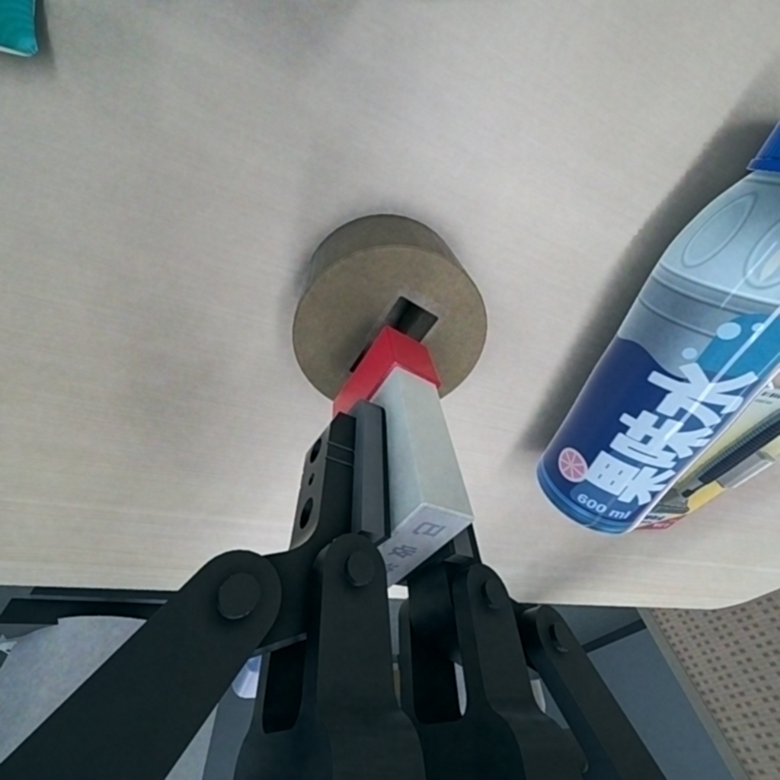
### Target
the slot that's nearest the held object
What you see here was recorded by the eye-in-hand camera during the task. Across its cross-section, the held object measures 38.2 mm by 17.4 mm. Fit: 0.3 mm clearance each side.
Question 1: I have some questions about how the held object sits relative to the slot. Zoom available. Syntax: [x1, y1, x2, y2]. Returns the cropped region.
[210, 180, 600, 570]
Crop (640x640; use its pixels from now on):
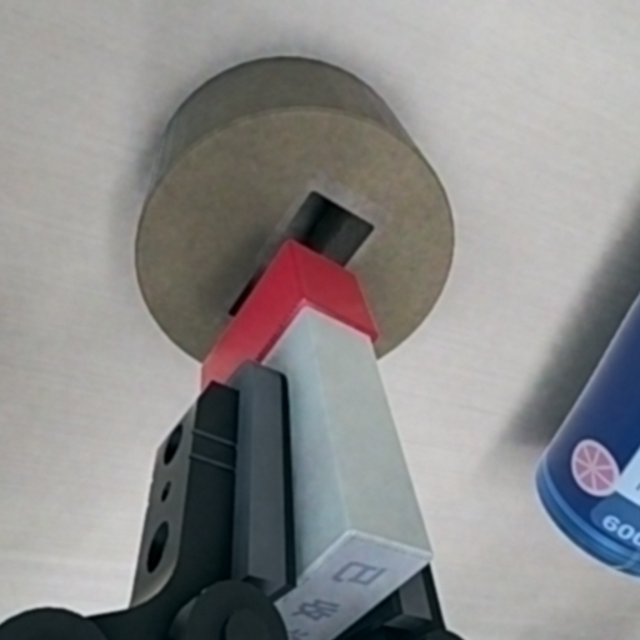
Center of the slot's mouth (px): (298,272)
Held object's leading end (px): (275,323)
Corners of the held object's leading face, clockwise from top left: (288,237), (357,274), (264,394), (199,368)
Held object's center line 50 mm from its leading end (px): (303,515)
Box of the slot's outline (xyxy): [226, 189, 376, 340]
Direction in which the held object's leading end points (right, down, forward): [-0.11, -0.61, 0.79]
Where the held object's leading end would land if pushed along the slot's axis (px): (270,280)
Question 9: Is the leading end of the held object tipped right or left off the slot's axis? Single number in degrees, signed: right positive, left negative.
-1
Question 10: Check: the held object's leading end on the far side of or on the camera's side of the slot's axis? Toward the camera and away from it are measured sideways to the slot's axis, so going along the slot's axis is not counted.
Far side
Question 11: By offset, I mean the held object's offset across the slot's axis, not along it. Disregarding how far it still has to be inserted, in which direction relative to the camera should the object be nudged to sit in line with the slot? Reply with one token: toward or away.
toward
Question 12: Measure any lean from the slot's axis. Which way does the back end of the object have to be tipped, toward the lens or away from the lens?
Away from the lens
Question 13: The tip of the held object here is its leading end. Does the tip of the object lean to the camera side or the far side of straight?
It leans to the far side, by 2°.
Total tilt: 3°
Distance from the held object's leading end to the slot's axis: 7.1 mm
